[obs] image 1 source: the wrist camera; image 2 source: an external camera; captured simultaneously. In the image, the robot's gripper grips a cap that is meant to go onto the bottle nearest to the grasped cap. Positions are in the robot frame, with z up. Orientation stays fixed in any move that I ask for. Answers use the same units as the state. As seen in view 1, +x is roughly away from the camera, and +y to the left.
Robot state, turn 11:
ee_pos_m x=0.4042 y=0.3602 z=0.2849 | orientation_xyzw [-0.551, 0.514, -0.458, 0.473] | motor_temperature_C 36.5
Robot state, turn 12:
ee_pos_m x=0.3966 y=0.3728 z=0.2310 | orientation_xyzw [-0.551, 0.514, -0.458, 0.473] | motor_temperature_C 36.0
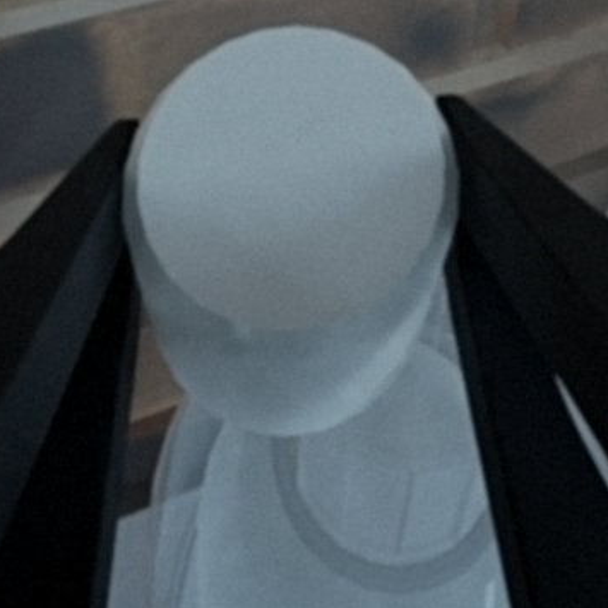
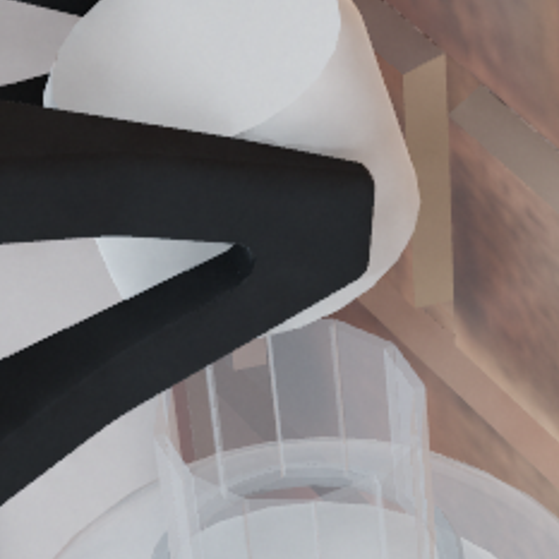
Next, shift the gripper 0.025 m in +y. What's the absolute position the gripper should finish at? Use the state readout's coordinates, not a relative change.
x=0.3966 y=0.3978 z=0.2310
